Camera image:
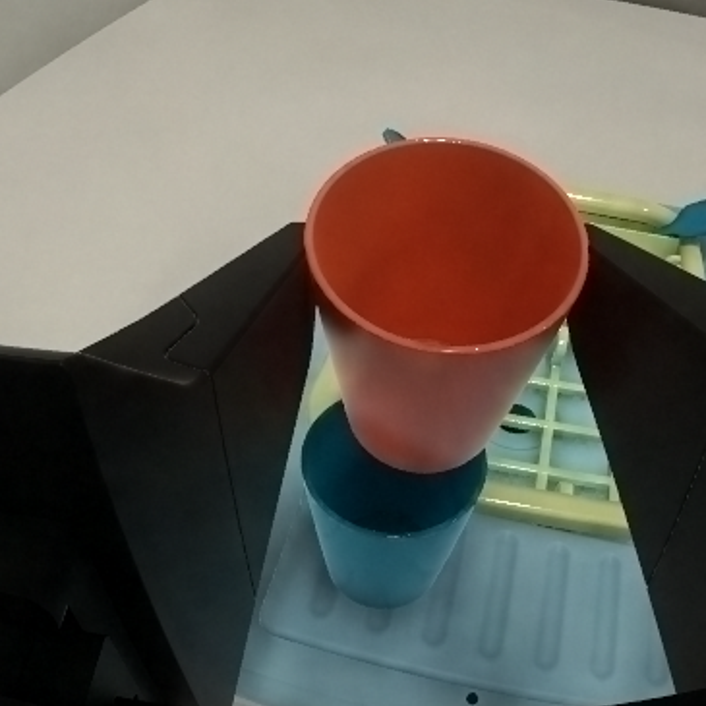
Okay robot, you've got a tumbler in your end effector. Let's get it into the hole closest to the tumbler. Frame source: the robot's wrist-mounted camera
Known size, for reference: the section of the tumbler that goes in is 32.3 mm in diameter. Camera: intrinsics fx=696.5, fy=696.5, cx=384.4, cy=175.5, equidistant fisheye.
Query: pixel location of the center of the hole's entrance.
[394, 457]
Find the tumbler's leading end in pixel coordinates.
[422, 404]
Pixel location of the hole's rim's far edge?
[403, 391]
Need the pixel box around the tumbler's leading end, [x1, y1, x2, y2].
[346, 341, 498, 475]
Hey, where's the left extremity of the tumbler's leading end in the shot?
[346, 395]
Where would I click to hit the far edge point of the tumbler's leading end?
[429, 341]
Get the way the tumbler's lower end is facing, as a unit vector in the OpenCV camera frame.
[-0.03, 0.72, 0.69]
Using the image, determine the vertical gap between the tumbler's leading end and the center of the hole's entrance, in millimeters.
17.6
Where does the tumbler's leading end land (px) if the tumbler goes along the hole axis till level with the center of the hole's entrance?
[416, 453]
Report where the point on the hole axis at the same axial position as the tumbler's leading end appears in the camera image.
[399, 408]
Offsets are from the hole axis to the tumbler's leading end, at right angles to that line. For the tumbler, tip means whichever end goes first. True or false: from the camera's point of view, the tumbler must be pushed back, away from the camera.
False
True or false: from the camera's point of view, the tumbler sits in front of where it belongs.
False
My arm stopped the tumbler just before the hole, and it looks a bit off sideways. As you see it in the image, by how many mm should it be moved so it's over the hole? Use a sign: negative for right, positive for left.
+4.6 mm
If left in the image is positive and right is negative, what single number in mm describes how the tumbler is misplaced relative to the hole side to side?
-4.6 mm
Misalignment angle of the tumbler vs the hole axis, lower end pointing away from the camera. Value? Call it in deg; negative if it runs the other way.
11
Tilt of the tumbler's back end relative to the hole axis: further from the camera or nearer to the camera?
Nearer
